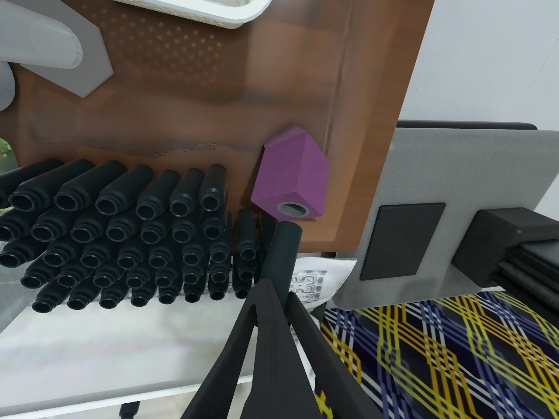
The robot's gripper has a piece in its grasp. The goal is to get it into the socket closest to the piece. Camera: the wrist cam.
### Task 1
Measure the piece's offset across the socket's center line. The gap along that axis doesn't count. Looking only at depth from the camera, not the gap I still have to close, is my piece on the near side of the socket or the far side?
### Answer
It's on the near side.
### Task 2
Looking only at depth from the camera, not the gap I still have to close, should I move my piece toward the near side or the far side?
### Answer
Toward the far side.
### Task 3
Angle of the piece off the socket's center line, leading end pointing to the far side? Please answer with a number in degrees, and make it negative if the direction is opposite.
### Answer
+8
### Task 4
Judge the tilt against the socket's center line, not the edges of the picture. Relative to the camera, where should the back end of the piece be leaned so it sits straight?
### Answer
Away from the camera
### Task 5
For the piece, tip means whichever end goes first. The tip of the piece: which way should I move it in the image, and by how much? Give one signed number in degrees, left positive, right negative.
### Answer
4°
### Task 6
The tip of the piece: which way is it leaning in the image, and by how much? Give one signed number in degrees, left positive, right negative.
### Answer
-4°
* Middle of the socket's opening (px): (293, 210)
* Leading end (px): (289, 227)
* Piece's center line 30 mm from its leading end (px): (278, 268)
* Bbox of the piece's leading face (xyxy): [276, 220, 302, 234]
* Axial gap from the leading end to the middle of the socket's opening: 15.2 mm
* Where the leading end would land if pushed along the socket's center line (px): (293, 208)
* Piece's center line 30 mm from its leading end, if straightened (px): (281, 270)
